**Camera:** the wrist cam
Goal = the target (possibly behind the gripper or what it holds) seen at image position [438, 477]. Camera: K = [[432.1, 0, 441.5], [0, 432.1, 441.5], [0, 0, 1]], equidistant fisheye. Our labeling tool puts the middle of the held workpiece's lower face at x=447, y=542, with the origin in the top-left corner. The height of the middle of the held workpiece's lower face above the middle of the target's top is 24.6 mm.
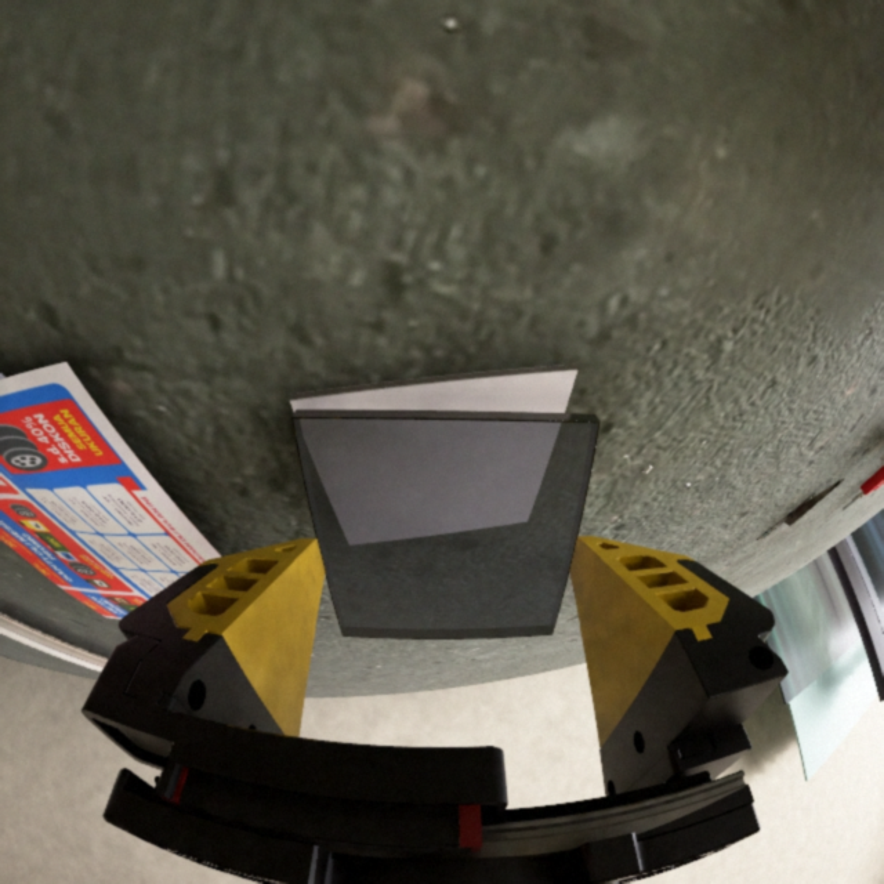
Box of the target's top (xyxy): [288, 369, 579, 545]
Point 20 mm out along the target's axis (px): x=447, y=529
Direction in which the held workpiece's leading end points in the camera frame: [0.00, -0.48, 0.88]
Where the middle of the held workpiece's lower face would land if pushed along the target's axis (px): x=436, y=478

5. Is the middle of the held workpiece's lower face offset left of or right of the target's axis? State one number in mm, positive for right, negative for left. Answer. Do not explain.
-0.9

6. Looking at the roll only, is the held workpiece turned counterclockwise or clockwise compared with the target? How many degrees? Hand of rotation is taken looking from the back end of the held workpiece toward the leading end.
Clockwise, 1°

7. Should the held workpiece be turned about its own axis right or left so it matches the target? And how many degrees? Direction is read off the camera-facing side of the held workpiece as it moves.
Left, 1°

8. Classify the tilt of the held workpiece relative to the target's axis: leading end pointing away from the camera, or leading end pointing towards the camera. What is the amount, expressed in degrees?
Away, 24°

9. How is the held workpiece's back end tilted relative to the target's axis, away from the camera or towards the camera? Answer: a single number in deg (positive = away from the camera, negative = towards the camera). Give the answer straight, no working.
-24

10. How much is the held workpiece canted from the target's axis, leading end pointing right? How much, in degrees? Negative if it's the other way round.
6
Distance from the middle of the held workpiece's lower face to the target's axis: 0.9 mm
